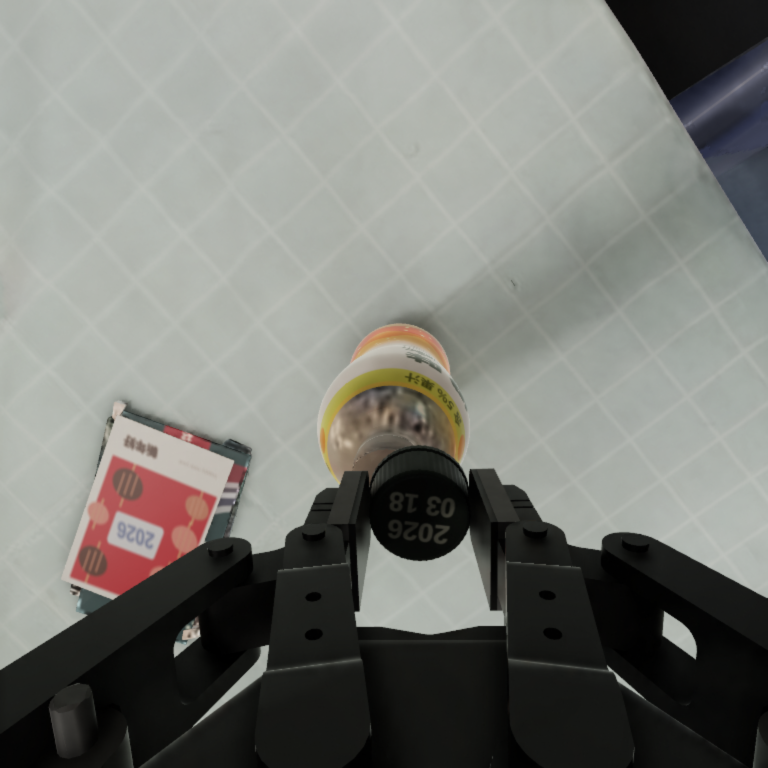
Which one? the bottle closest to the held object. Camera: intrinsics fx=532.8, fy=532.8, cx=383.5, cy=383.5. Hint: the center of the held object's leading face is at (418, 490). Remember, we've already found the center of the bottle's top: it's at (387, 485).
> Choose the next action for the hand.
Swing the held object's rear end 4 degrees to the near side, pivoting on its leading end. Shift the held object 10.2 mm left and 3.3 mm to the far side. Then push it straight on.
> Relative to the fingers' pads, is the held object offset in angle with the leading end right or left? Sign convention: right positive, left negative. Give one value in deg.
0
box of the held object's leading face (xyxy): [369, 444, 468, 534]
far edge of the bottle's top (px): (386, 520)
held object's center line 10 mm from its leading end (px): (419, 506)
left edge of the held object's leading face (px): (369, 488)
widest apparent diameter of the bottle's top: 75 px
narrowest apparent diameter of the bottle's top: 70 px
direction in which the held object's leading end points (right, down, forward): [0.04, -0.27, 0.96]
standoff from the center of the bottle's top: 11.0 mm
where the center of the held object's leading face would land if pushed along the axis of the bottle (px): (418, 476)
